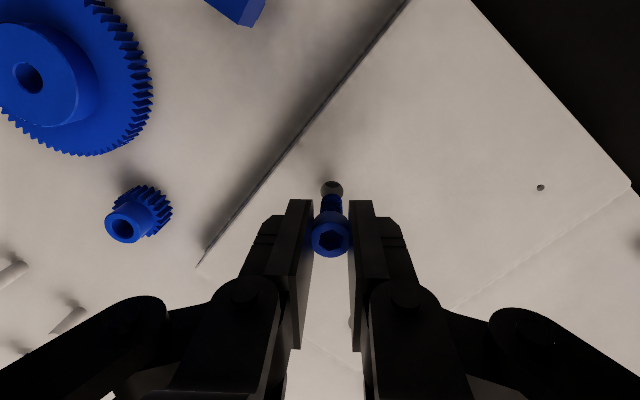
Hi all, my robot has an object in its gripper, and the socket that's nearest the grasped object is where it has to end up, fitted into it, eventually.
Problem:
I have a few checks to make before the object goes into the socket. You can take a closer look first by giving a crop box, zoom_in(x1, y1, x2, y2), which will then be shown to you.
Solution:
zoom_in(270, 170, 370, 270)
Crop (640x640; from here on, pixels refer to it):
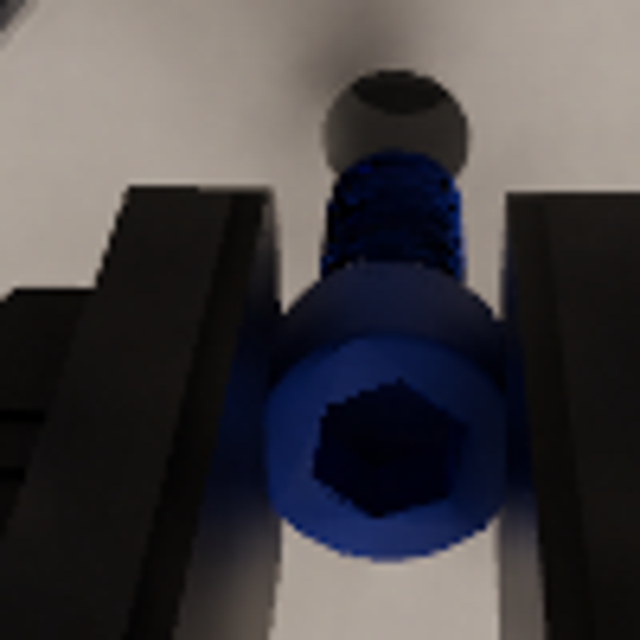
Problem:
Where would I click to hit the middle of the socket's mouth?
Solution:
(395, 139)
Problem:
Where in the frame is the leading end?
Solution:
(394, 209)
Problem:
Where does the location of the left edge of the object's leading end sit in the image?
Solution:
(326, 204)
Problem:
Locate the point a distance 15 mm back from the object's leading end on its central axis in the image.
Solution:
(390, 324)
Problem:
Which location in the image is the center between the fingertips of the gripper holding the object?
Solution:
(385, 438)
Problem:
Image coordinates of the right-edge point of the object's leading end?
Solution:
(463, 214)
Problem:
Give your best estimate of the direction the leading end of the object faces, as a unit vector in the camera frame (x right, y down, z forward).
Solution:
[0.05, -0.40, 0.92]
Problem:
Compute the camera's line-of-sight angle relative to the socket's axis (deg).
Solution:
25
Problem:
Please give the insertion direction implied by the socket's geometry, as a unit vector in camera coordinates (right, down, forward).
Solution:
[0.07, -0.44, 0.90]
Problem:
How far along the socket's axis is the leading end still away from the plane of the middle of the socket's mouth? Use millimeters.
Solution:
6 mm
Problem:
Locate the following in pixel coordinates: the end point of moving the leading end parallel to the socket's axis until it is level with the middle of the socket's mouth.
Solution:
(397, 168)
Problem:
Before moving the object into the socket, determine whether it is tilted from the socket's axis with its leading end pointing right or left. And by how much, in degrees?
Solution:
1° left
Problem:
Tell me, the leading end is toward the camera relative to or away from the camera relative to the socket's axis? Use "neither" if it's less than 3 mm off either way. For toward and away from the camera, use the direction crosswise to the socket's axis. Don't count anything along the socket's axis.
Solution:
neither
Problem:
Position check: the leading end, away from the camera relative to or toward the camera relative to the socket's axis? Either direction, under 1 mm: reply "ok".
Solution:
Away
